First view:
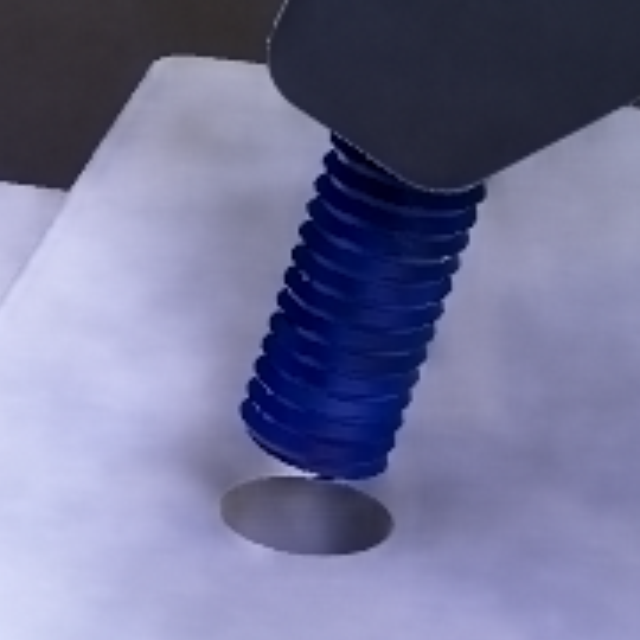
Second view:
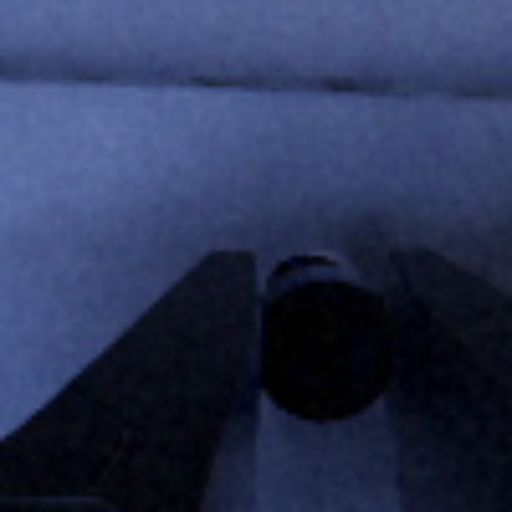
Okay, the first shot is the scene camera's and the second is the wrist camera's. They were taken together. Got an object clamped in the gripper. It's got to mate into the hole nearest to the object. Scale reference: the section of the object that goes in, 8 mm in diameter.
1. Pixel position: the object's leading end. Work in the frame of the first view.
(311, 440)
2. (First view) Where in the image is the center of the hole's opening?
(305, 513)
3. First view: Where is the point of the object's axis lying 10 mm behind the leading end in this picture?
(371, 269)
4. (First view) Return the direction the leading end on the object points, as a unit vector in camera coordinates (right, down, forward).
[-0.19, 0.84, 0.50]
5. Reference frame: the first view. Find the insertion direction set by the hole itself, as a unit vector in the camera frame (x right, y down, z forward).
[-0.01, 0.88, 0.47]
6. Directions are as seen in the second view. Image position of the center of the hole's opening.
(323, 291)
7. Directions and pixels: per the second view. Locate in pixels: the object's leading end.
(301, 291)
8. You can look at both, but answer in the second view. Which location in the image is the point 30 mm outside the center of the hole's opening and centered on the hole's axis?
(353, 289)
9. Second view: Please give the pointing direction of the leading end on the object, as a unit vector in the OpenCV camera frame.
[0.00, -0.03, 1.00]
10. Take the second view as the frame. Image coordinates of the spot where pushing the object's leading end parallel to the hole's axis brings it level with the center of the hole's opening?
(297, 292)
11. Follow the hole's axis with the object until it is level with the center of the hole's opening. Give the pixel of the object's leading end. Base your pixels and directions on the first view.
(299, 537)
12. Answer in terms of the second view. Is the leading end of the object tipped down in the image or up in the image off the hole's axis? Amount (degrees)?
up, 11°
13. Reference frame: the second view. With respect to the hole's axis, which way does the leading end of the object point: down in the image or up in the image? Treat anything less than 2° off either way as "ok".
up
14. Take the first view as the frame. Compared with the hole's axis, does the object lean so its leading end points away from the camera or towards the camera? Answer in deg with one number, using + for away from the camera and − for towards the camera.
0
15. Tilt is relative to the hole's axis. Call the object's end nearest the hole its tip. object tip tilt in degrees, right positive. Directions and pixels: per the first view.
-11
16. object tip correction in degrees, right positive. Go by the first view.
11
